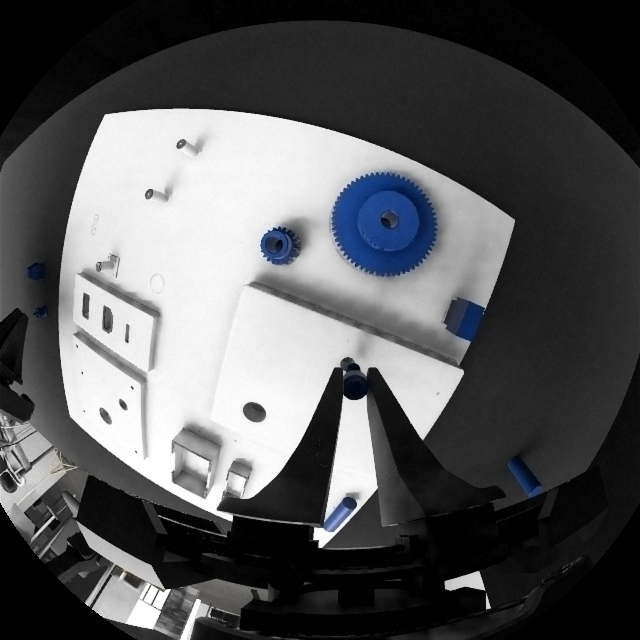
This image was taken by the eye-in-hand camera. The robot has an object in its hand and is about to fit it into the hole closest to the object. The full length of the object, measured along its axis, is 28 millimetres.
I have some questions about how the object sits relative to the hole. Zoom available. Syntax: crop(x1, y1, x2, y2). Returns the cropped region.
crop(290, 310, 390, 410)
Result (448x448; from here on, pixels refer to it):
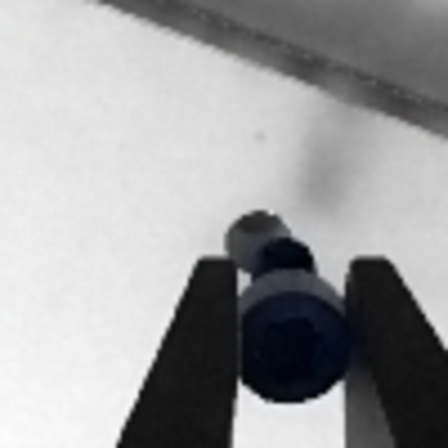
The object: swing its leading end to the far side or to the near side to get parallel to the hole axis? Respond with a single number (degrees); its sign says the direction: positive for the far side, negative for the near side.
-6
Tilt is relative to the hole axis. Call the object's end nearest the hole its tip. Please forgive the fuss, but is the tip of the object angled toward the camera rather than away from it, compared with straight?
No
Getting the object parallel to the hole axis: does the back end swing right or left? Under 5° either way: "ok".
ok
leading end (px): (282, 266)
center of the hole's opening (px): (259, 243)
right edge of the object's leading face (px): (315, 262)
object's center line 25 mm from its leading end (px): (290, 338)
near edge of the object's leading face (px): (279, 235)
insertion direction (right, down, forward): [0.07, -0.22, 0.97]
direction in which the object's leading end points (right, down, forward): [0.09, -0.12, 0.99]
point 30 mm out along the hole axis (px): (267, 348)
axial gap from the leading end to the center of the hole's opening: 7.7 mm
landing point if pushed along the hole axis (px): (280, 243)
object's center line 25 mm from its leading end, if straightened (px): (293, 360)
